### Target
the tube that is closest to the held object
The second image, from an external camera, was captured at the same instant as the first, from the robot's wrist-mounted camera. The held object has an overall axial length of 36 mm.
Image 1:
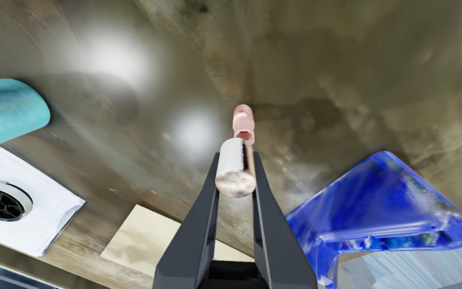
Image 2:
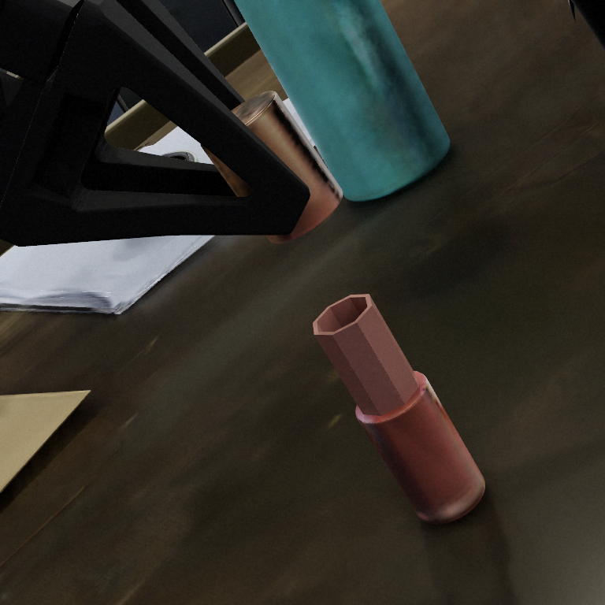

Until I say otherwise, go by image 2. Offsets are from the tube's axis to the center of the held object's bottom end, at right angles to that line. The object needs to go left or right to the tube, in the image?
Left

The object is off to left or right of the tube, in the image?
Right

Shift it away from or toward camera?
Toward

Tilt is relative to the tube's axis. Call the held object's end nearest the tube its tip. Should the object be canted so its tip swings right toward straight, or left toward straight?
Left

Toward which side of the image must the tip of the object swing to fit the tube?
Left
